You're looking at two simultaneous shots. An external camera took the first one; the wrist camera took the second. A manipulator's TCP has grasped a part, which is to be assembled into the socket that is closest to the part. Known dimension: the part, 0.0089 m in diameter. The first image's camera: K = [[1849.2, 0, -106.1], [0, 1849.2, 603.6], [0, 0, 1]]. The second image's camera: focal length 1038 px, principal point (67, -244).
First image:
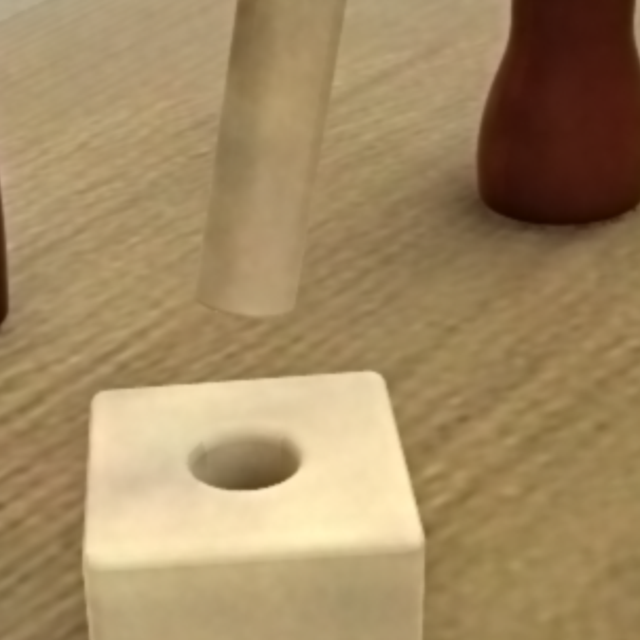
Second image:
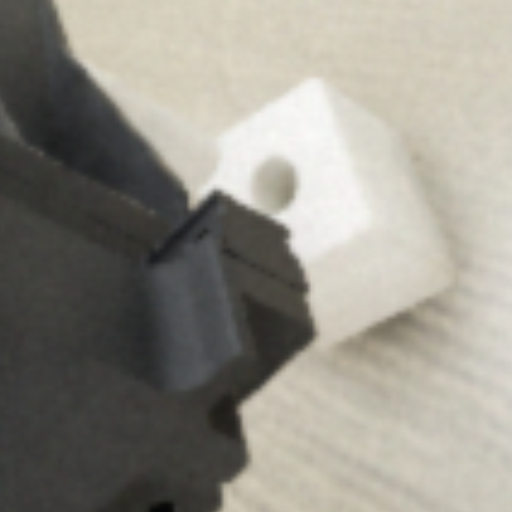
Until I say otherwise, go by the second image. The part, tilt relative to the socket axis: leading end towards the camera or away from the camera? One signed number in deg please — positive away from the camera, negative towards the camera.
-14
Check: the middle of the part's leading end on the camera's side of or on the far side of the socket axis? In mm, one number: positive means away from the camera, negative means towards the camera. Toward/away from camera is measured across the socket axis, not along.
3
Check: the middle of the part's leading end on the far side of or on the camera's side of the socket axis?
far side
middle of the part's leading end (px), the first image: (243, 303)
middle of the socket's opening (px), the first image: (244, 456)
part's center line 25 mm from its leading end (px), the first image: (289, 14)
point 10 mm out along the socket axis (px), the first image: (241, 360)
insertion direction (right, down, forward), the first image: [0.14, 0.81, 0.57]
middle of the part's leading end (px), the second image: (204, 163)
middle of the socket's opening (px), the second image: (271, 184)
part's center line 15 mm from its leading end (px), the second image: (134, 122)
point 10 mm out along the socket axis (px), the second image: (236, 162)
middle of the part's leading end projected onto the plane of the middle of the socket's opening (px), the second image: (252, 192)
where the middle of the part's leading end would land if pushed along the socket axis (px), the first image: (247, 433)
